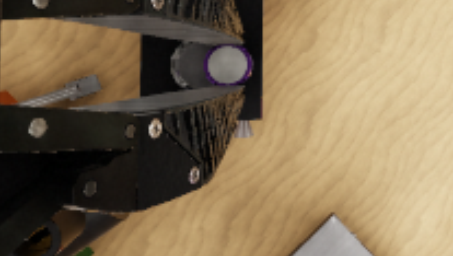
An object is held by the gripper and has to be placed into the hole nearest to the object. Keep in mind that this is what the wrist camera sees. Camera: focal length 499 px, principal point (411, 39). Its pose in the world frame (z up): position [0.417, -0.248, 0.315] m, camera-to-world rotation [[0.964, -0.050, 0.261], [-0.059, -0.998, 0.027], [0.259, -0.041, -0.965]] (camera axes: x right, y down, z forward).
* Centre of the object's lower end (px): (229, 65)

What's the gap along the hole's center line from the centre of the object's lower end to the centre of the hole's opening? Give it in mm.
Unclear when looking along the axis: roughly 0 to 10 mm. A look from the side would settle it.
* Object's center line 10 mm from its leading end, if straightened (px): (227, 65)
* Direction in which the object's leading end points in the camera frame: [-0.27, 0.06, 0.96]

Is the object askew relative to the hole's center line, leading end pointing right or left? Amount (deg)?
0°
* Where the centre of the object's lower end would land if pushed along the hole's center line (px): (230, 65)

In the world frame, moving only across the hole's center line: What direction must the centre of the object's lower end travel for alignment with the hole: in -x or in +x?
-x

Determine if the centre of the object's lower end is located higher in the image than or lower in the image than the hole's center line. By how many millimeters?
0.2 mm lower

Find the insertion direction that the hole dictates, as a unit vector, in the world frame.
[0.00, 0.00, -1.00]

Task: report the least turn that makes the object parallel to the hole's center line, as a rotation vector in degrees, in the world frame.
[1, -1, 0]
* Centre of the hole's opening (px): (200, 64)
